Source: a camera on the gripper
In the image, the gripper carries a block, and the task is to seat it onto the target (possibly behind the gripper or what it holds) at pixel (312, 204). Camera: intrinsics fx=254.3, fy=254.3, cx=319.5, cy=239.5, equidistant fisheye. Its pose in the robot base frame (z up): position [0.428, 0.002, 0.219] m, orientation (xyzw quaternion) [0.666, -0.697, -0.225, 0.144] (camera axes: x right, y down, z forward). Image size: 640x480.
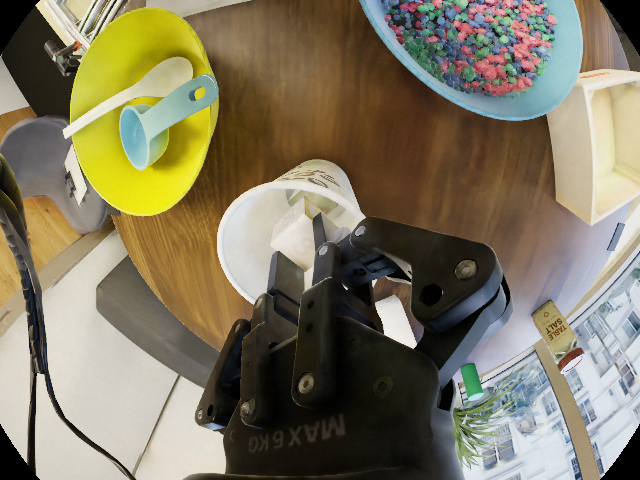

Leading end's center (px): (304, 222)
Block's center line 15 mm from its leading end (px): (304, 233)
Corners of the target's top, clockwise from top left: (286, 202), (313, 178), (339, 205), (312, 227)
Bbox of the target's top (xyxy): [286, 178, 339, 227]
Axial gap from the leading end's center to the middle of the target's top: 33 mm
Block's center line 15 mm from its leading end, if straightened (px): (300, 233)
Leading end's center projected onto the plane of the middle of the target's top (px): (310, 204)
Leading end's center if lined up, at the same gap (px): (306, 222)
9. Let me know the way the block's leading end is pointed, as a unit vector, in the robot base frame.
[0.03, 0.16, -0.99]
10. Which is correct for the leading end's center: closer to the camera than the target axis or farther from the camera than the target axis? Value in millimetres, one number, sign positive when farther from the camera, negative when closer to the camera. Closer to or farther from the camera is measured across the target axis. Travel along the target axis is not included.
1
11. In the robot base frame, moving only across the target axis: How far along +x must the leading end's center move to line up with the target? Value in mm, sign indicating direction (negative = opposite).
0
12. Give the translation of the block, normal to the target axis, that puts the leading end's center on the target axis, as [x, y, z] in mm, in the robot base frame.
[0.0, -1.6, 0.0]
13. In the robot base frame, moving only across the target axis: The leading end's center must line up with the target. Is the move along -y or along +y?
-y
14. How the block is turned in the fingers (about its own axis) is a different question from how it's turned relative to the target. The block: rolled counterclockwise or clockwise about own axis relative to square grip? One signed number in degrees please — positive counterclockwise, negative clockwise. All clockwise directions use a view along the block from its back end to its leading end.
0
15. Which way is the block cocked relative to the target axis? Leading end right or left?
Left
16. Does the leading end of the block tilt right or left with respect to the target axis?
Left
